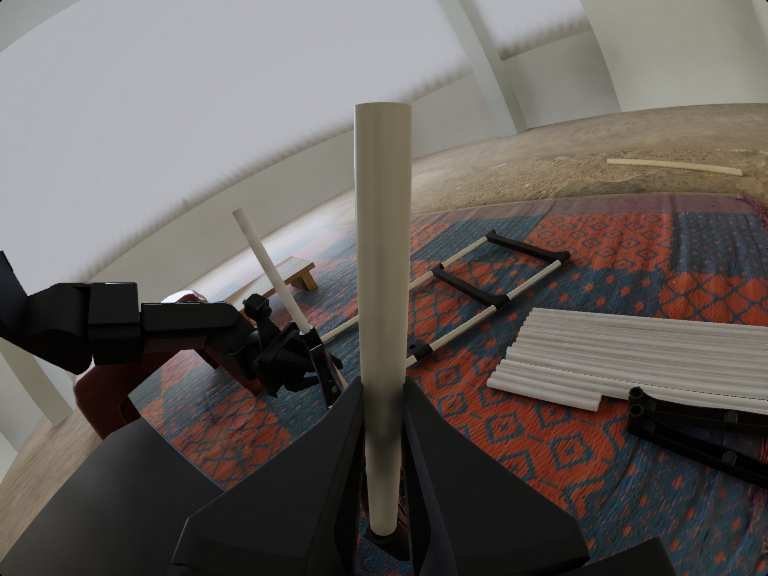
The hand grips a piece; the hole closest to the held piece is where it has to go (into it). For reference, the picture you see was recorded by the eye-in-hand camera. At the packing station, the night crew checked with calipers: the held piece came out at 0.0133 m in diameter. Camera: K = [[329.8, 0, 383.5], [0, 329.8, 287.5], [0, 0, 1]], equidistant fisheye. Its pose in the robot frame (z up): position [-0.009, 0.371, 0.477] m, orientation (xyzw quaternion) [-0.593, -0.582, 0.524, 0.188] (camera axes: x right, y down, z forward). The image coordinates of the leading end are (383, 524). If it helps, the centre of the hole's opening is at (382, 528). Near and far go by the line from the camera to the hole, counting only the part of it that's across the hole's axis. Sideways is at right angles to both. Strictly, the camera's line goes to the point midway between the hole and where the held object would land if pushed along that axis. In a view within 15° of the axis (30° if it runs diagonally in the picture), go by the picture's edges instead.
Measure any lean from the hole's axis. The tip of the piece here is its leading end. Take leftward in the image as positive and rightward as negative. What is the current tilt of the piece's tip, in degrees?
18.1°
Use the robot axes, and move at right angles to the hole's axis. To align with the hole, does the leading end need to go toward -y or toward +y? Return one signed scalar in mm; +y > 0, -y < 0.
-3.4
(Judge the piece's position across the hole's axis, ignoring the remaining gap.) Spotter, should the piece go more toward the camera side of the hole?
No
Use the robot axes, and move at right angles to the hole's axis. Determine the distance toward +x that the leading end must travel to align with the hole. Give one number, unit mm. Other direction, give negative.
0.2
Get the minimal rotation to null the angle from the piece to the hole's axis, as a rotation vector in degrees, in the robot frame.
[23, 7, 0]
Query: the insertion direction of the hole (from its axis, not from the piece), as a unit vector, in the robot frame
[0.00, 0.00, -1.00]
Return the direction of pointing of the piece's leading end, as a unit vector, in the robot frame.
[0.12, -0.39, -0.91]
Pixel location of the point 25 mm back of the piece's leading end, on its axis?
(383, 502)
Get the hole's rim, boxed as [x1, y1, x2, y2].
[371, 518, 394, 539]
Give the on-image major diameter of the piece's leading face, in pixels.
26
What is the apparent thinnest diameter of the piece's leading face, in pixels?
22
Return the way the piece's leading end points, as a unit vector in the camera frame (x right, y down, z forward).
[0.00, 0.92, 0.40]
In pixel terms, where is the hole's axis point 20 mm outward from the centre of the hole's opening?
(365, 514)
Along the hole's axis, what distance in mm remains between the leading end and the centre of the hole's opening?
6.4 mm
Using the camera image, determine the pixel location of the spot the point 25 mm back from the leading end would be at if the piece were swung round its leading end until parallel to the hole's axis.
(361, 505)
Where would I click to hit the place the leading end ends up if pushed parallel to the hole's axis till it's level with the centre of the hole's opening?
(388, 529)
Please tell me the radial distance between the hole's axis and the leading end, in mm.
3.4
